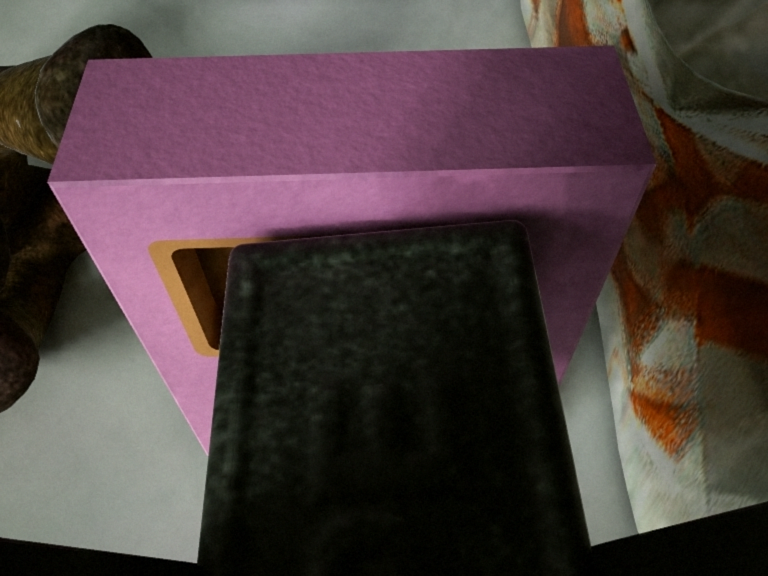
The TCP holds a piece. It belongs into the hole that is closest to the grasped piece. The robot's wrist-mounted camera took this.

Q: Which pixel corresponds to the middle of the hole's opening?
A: [324, 301]
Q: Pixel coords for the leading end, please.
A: [383, 282]
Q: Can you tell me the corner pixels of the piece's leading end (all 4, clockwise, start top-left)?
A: [228, 239], [524, 213], [512, 318], [272, 337]
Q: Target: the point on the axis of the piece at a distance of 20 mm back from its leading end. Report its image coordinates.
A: [389, 384]
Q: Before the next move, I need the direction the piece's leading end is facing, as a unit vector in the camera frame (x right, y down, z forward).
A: [-0.04, -0.83, 0.56]
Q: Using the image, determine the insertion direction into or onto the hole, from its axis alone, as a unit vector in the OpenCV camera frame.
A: [-0.03, -0.82, 0.57]
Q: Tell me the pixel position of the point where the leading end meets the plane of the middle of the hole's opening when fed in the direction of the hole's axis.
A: [383, 267]
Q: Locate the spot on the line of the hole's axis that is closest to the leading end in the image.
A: [324, 316]
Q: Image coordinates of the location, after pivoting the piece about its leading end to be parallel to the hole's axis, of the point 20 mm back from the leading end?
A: [387, 384]
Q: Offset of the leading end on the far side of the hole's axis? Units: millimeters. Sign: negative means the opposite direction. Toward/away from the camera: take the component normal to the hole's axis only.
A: -10.8
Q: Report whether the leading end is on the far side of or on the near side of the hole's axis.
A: Near side
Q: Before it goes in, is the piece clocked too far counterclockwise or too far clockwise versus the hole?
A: counterclockwise
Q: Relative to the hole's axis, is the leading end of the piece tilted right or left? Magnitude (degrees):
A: Left, 1 degree
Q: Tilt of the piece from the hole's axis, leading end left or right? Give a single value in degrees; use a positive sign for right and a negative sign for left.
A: -1
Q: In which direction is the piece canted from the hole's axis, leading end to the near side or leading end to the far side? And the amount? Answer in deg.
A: Near side, 1 degree
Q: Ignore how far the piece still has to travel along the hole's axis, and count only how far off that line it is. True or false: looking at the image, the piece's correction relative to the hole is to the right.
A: False
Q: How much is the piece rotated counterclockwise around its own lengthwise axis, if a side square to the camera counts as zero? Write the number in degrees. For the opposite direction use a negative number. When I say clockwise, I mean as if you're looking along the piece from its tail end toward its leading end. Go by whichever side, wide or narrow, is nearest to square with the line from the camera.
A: 3
